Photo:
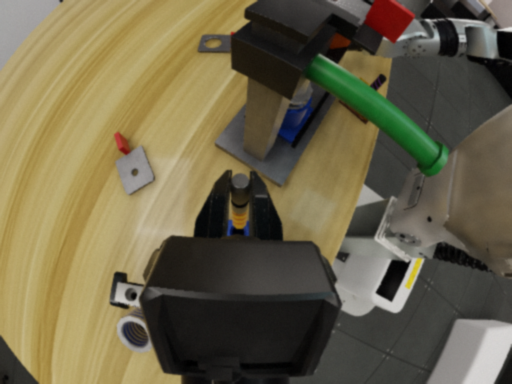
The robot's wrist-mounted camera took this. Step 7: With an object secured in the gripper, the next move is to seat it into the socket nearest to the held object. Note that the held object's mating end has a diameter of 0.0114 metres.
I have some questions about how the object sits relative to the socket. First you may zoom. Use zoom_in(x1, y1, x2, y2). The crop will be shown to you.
zoom_in(190, 170, 290, 270)
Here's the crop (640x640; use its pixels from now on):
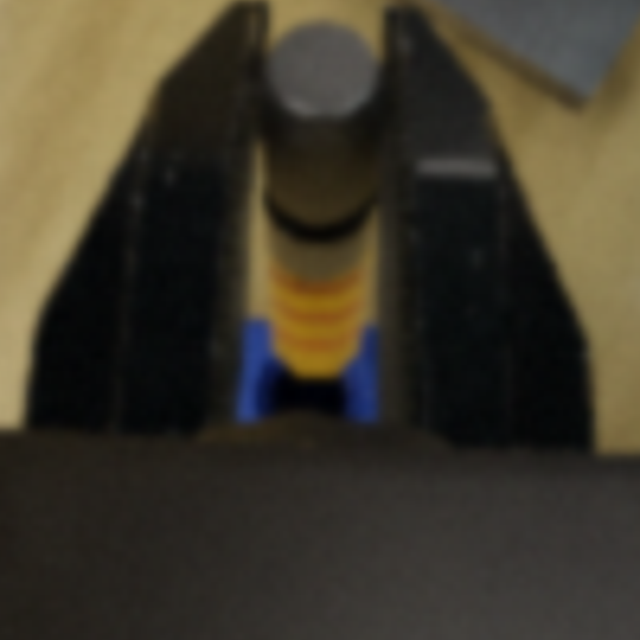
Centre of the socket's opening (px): [308, 398]
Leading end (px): [316, 336]
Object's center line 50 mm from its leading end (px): [320, 151]
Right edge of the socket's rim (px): [359, 399]
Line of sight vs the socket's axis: 0 degrees
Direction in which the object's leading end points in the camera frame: [-0.07, 0.49, 0.87]
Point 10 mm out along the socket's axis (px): [307, 399]
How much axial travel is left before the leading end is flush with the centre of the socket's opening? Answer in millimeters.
Unclear from nearly end-on: probably 10 to 32 mm. A side view would help.
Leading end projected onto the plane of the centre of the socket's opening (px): [315, 342]
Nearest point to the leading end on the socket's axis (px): [307, 399]
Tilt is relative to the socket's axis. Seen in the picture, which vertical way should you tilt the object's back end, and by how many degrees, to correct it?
Down, 19°
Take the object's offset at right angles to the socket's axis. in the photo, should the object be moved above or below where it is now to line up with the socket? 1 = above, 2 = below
2
